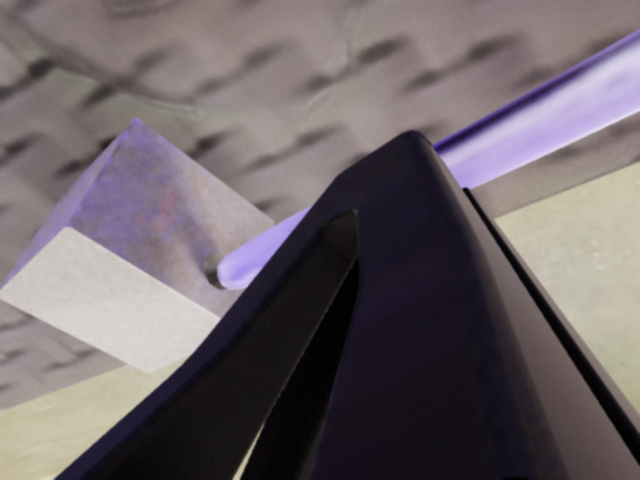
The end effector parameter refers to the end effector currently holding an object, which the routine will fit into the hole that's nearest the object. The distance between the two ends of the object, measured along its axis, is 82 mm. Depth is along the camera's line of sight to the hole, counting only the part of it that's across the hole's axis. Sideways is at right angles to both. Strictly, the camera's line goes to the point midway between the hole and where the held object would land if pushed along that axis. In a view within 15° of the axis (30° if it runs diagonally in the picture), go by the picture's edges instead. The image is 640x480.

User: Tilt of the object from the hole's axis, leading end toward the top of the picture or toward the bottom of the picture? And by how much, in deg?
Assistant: Up, 2°

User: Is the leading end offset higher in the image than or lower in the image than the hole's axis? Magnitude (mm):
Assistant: Lower, 1.4 mm

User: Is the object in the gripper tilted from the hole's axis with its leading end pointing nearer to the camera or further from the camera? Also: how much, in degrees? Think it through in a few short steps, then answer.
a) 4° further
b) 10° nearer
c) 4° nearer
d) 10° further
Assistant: Leading end at (228, 275)
50 mm back along its center line: (451, 163)
If it were straight, that would be at (456, 147)
The difference has a component of 10.8 px nearer to the camera
At about 3.07 px/mm, that's 10.8 / 3.07 = 3.5 mm
Its back end leans asin(3.5 / 50) = 4° that way, so its leading end points further from the camera
Answer: a

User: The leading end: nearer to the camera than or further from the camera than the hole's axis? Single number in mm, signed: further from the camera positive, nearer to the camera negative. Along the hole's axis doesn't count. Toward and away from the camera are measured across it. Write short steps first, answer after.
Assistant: Leading end at (228, 275), hole at (221, 271)
Gap along the axis ≈ 3.4 mm
Pushed straight in, it lands at (217, 281)
Its miss has a component of 8.4 px nearer to the camera
Scale that way ≈ 4.03 px/mm
Offset = 8.4 / 4.03 = 2.1 mm
Answer: -2.1
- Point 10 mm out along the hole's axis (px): (253, 253)
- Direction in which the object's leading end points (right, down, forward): [-0.67, 0.32, 0.67]
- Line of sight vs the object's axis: 37°
